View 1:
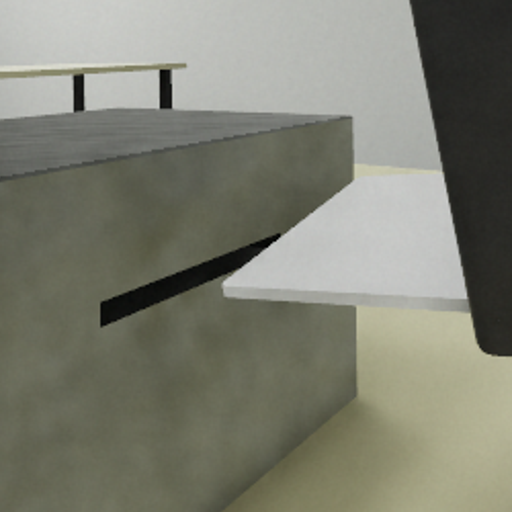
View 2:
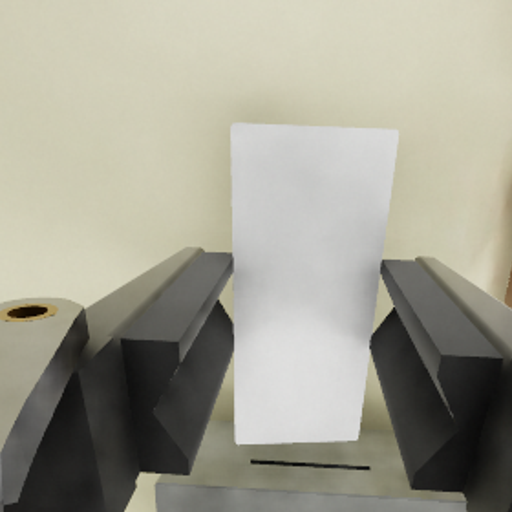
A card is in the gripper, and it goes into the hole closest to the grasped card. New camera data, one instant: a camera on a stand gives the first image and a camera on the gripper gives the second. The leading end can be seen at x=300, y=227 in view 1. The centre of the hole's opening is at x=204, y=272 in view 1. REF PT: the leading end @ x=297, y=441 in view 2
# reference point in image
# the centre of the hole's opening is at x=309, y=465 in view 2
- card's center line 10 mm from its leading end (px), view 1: x=387, y=227
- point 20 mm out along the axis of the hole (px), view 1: x=371, y=303
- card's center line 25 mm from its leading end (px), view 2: x=302, y=356
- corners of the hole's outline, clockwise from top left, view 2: x=250, y=459, x=369, y=466, x=370, y=470, x=249, y=463
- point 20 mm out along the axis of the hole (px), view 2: x=314, y=401
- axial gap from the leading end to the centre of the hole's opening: 10 mm
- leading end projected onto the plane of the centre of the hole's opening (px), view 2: x=295, y=473
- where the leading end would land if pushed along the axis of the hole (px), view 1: x=223, y=217

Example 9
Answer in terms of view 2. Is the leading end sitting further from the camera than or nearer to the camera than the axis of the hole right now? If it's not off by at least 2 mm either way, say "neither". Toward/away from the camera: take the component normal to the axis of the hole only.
nearer

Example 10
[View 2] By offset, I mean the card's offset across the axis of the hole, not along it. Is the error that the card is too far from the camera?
No

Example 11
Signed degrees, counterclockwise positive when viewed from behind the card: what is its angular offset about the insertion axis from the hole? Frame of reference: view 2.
+9.7

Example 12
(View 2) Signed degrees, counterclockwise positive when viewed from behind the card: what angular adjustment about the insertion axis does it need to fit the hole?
-9.7

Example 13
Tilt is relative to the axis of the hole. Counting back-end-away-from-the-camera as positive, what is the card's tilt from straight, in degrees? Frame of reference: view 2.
-6.5 degrees

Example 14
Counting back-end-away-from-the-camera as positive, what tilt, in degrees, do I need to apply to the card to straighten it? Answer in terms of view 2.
6.5 degrees
